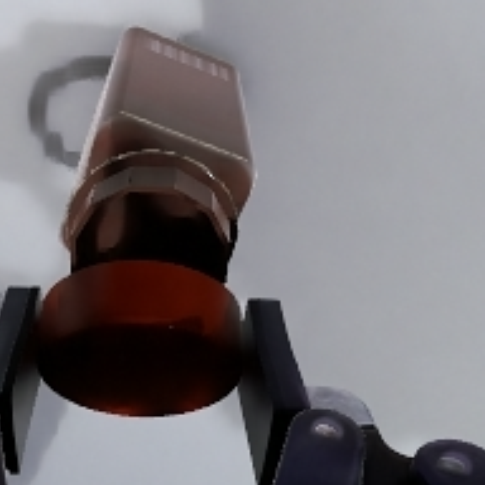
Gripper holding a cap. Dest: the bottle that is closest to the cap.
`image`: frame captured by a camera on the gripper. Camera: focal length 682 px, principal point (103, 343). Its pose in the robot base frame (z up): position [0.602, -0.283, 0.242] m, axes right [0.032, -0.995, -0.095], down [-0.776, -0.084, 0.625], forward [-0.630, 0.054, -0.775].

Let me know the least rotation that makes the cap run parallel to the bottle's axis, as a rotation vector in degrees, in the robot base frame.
[-2, 20, 0]

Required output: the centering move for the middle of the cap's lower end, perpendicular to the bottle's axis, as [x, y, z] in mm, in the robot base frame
[5.8, -0.6, 0.0]

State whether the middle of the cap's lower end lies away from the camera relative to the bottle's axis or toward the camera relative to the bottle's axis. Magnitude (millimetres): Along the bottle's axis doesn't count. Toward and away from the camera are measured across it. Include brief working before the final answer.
Leading end at (140, 319), bottle at (148, 260)
Gap along the axis ≈ 15.2 mm
Pushed straight on, it lands at (144, 281)
Its miss has a component of 20.8 px away from the camera
Scale that way ≈ 3.59 px/mm
Offset = 20.8 / 3.59 = 5.8 mm
So: 5.8 mm away

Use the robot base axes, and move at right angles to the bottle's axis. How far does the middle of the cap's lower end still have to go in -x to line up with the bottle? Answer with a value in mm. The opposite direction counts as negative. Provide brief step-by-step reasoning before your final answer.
Move right ≈ 0.6 mm, along [0.00, -1.00, 0.00]
Move away from the camera ≈ -5.8 mm, along [-1.00, 0.00, 0.00]
x: 0.6 × 0.0 + -5.8 × -1.0 = 5.8 mm
So: -5.8

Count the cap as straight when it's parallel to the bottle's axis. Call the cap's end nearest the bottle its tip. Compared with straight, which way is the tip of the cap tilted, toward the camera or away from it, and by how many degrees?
Toward the camera, 20°

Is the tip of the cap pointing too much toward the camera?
Yes
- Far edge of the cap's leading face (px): (135, 366)
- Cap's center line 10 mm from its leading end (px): (138, 358)
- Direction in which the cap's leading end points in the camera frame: [0.07, -0.86, 0.51]
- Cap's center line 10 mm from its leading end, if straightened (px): (138, 347)
